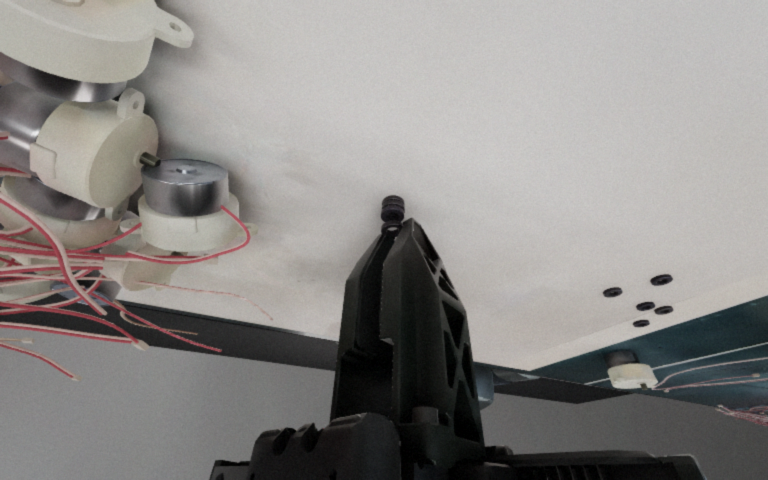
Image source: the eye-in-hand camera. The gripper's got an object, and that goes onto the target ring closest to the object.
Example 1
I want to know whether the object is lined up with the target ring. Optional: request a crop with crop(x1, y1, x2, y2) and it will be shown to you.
crop(340, 190, 440, 290)
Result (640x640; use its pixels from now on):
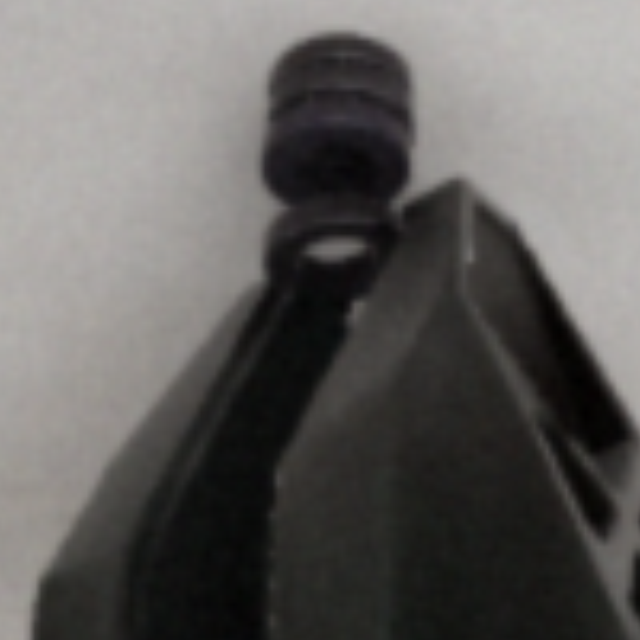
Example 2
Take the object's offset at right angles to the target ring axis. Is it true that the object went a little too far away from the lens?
Yes
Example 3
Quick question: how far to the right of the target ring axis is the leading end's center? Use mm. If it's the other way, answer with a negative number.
0.0
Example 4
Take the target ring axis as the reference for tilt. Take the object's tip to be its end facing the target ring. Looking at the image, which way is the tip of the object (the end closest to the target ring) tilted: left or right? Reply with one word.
left
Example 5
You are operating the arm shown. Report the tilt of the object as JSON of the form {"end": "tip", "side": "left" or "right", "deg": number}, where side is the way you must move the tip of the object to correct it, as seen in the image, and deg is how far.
{"end": "tip", "side": "right", "deg": 6.1}
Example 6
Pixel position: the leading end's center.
(334, 236)
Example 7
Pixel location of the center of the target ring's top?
(335, 172)
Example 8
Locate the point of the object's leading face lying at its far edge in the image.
(333, 279)
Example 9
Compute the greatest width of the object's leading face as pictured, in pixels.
149 px
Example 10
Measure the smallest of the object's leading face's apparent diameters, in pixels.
87 px
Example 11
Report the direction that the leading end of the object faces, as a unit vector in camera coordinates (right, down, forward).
[-0.08, -0.83, 0.55]
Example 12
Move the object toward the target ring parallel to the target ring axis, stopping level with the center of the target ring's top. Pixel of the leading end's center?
(334, 219)
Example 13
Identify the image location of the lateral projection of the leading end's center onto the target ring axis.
(335, 190)
